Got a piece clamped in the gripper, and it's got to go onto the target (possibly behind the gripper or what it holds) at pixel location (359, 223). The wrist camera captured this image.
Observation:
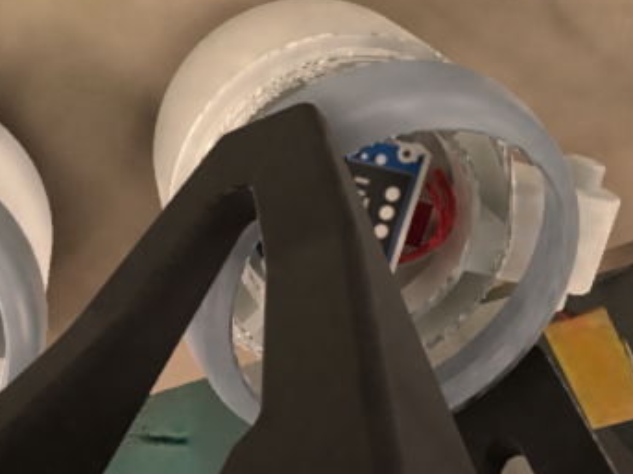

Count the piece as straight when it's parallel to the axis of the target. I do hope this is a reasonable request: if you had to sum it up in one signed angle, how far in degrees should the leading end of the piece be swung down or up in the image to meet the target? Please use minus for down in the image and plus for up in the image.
-13.6°

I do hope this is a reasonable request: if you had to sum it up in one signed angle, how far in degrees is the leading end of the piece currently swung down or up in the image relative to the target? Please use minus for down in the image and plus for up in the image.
+13.6°

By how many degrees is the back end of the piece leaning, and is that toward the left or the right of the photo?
9.0°, toward the right.

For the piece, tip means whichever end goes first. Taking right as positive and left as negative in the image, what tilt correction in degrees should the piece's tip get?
9.0°

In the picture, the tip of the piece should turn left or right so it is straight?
right
